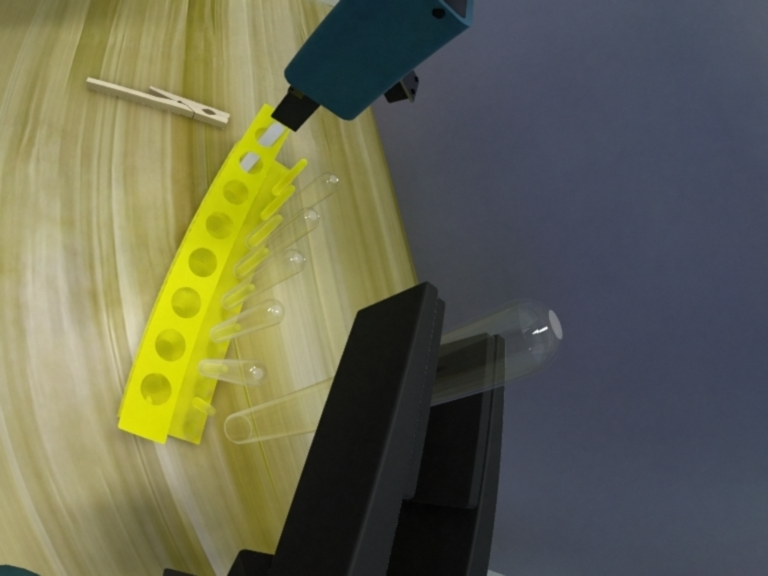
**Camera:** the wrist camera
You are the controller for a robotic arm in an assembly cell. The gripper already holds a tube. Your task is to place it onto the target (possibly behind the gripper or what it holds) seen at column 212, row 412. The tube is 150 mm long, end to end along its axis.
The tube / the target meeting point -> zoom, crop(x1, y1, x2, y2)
crop(170, 380, 270, 480)
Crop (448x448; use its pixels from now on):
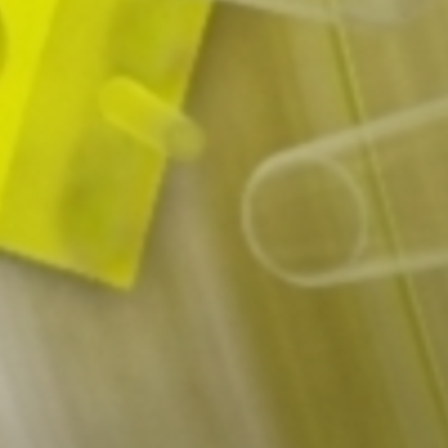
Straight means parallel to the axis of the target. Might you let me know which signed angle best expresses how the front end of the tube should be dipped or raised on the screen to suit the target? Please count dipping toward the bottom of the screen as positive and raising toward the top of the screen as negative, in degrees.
-13°
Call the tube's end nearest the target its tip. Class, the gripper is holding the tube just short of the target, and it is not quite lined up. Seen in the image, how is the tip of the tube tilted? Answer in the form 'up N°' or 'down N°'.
down 13°
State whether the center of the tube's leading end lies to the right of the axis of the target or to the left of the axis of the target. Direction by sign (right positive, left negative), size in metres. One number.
-0.0044
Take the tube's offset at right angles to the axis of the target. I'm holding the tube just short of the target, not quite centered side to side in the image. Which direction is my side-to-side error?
Leftward.
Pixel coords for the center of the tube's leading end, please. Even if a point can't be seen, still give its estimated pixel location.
(306, 217)
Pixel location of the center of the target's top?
(188, 143)
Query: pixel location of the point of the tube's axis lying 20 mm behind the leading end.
(377, 200)
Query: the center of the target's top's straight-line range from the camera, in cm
26.6 cm
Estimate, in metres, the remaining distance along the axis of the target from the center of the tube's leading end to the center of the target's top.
Hard to tell when looking along the axis: probably 0.0710 to 0.0990 m. A look from the side would help.
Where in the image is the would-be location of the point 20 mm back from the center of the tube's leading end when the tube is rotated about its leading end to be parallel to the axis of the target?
(361, 248)
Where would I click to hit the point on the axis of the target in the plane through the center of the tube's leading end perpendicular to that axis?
(344, 231)
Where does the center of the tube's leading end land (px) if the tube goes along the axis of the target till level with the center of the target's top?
(161, 132)
